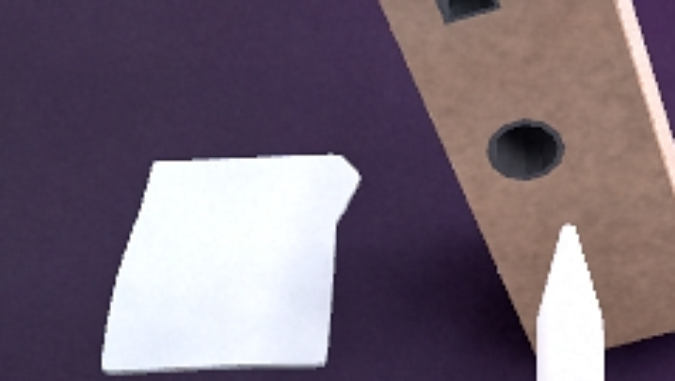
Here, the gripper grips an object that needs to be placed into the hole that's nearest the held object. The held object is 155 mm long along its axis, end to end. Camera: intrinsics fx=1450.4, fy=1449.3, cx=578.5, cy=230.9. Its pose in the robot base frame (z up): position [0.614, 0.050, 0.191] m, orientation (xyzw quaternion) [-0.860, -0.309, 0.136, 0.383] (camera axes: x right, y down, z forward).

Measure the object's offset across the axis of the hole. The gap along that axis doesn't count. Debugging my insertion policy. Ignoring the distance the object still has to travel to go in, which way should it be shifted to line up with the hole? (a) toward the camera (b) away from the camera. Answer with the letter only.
b
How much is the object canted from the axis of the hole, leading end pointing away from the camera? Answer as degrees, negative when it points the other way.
-13
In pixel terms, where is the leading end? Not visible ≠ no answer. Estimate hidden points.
[568, 226]
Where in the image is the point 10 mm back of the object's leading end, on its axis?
[569, 287]
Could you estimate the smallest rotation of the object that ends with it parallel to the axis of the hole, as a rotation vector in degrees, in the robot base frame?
[-9, -9, 4]
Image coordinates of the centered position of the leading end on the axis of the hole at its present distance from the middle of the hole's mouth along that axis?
[536, 261]
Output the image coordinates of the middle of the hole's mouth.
[525, 150]
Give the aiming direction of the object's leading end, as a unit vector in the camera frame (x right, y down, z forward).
[-0.02, -0.82, 0.58]
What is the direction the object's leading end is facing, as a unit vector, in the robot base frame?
[-0.63, 0.74, 0.22]
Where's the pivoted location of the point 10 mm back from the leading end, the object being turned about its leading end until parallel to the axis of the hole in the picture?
[574, 276]
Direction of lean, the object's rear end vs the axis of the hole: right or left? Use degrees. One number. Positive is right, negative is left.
-5
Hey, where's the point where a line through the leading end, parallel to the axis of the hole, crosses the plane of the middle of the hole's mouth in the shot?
[554, 115]
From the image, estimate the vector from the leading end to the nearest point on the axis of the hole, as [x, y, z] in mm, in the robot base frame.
[-3.2, -3.2, -6.4]
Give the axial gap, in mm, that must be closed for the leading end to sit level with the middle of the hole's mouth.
25.0 mm
